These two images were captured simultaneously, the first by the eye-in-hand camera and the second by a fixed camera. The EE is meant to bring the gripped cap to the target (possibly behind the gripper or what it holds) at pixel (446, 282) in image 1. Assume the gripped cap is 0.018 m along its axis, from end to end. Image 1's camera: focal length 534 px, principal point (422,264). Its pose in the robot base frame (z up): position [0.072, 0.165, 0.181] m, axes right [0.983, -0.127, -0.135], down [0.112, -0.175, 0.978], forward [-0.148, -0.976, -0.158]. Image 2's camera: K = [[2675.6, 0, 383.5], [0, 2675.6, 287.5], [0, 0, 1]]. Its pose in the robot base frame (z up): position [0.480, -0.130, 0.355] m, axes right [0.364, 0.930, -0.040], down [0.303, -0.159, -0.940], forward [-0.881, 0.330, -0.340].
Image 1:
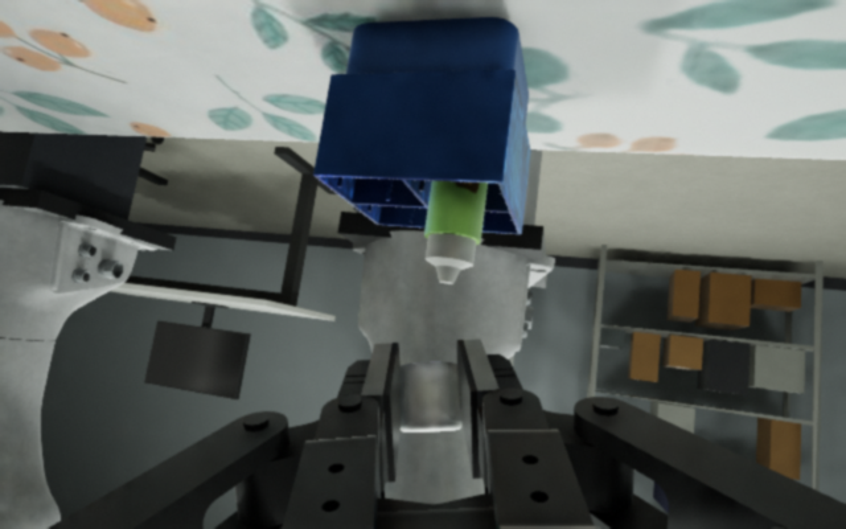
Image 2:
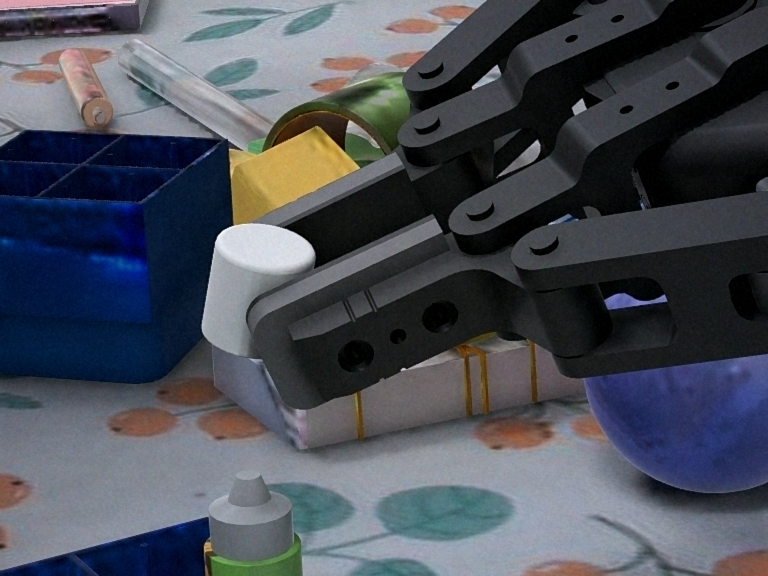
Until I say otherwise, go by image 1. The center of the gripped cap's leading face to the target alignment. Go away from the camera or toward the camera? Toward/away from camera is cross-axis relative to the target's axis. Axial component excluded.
away
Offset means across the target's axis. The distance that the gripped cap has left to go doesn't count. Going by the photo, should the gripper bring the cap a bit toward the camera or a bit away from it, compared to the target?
A bit away from the camera, 2 mm.
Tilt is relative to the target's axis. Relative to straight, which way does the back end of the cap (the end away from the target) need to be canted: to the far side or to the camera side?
Far side
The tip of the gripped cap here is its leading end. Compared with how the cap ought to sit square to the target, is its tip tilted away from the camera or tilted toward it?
Away from the camera
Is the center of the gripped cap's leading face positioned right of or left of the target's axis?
left
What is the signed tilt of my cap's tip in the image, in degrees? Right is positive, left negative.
-10°
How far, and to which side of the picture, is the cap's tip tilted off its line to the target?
10° to the left
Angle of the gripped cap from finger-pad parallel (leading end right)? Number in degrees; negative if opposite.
0
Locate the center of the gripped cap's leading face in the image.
(428,366)
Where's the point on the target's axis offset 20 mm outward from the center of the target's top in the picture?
(437,347)
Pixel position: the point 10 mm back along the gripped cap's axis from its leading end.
(429,400)
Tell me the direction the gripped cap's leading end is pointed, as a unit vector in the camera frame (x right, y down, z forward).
[-0.04, -0.94, 0.33]
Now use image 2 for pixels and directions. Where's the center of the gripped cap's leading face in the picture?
(250,335)
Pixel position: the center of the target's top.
(248,474)
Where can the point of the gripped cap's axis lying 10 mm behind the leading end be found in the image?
(259,286)
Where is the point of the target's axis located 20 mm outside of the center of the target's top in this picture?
(241,372)
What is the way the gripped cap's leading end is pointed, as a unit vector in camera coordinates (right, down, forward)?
[-0.17, 0.88, 0.45]
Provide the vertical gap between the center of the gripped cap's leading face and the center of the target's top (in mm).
26
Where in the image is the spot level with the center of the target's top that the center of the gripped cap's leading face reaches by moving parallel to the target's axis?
(258,468)
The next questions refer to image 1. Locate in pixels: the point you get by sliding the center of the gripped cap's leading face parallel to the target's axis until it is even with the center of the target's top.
(439,280)
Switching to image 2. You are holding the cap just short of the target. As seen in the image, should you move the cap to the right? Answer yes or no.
No
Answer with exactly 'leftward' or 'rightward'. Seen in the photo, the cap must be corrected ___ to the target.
leftward
